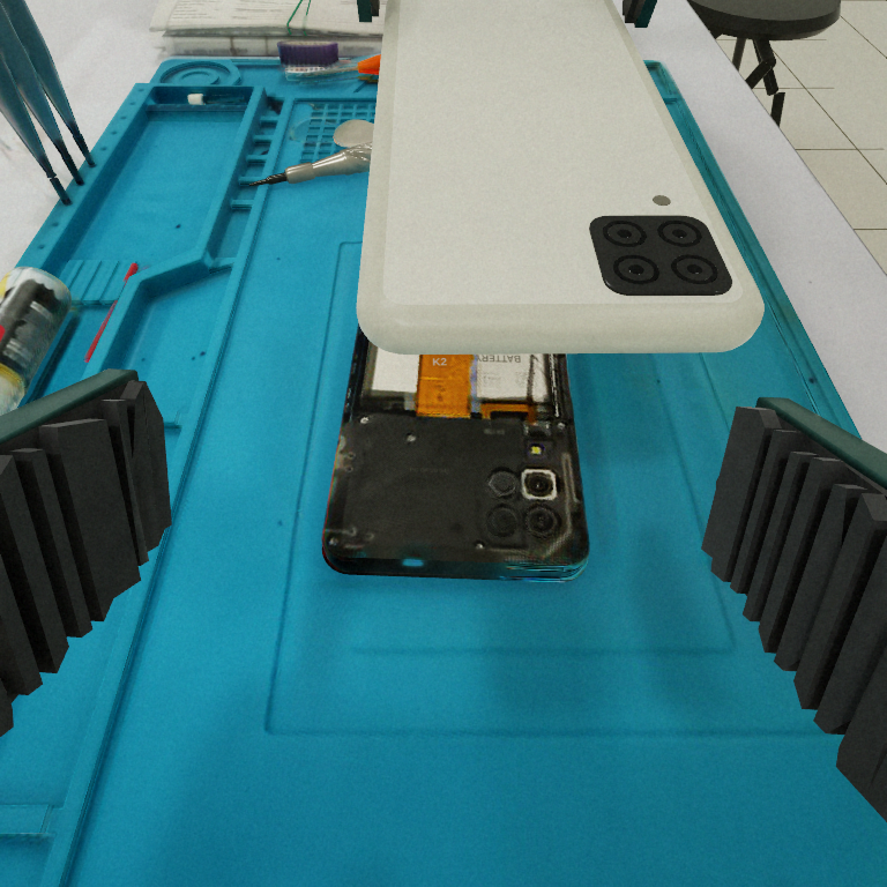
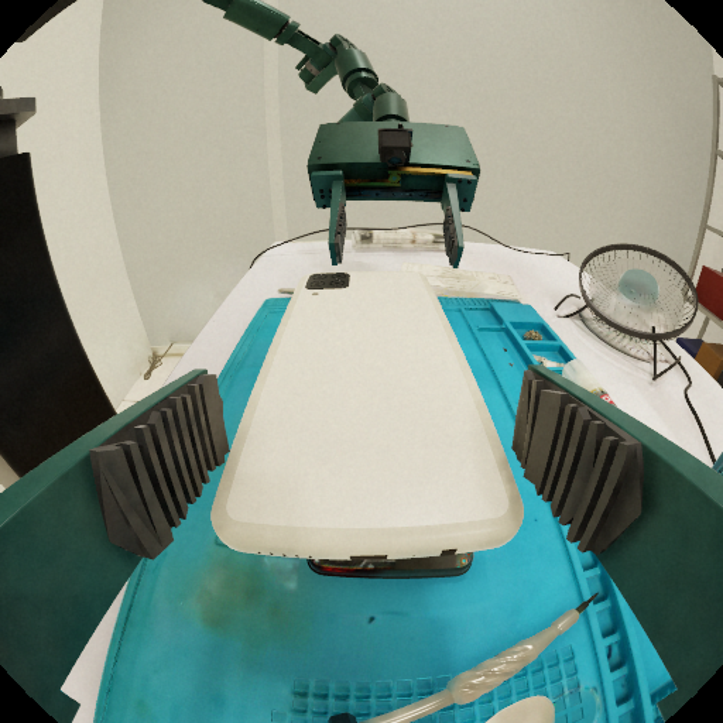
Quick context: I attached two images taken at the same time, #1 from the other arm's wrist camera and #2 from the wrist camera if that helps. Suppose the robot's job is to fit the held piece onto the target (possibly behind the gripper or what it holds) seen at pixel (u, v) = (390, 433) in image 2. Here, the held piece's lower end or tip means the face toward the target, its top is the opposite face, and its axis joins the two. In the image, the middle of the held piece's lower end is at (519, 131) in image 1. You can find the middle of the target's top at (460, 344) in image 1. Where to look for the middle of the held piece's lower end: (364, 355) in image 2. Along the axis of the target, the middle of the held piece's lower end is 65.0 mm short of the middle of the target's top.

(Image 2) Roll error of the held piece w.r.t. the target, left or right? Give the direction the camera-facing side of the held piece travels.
right
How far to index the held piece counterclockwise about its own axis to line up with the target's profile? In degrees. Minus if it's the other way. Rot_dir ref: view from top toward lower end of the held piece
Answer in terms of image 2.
-3
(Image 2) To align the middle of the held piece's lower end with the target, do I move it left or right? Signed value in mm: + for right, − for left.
13.5
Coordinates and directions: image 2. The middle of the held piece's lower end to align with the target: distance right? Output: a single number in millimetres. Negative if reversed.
13.5
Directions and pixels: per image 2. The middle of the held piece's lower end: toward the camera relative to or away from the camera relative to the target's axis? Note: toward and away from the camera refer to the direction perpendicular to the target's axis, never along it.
toward
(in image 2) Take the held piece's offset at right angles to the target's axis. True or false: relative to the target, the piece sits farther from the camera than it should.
False
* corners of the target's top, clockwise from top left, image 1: (377, 204), (550, 209), (594, 570), (315, 559)
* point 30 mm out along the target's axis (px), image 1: (463, 274)
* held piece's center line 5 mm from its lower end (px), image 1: (522, 112)
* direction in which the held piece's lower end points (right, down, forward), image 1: [-0.01, 0.57, 0.82]
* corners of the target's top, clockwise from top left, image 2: (340, 353), (436, 355), (476, 568), (303, 566)
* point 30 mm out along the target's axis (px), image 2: (393, 394)
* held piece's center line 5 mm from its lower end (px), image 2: (364, 345)
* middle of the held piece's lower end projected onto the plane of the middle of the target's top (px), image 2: (365, 455)
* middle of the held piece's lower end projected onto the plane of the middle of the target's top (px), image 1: (498, 312)
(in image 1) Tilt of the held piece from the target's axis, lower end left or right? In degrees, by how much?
0 deg
